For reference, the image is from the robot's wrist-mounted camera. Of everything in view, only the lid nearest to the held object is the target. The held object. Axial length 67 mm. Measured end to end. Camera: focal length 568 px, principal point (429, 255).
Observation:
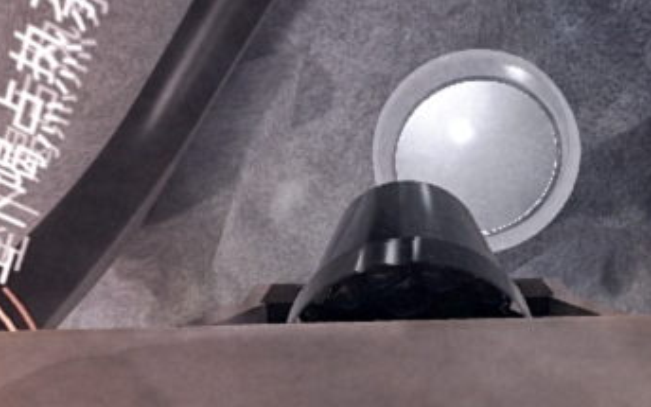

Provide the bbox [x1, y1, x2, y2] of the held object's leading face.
[334, 179, 478, 306]
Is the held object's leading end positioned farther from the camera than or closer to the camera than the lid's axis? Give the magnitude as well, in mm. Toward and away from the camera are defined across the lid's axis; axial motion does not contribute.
farther, 25 mm
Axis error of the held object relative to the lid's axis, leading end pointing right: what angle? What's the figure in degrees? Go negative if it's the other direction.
-1.1
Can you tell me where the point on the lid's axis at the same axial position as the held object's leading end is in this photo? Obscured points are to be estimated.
(478, 171)
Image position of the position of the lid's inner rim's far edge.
(483, 244)
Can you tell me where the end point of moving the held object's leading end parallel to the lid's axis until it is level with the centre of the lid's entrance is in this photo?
(407, 240)
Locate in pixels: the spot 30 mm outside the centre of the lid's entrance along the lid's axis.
(488, 205)
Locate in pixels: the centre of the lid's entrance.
(477, 166)
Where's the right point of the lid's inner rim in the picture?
(567, 155)
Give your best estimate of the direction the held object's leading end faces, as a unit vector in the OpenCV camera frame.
[-0.05, -0.49, 0.87]
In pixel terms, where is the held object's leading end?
(407, 246)
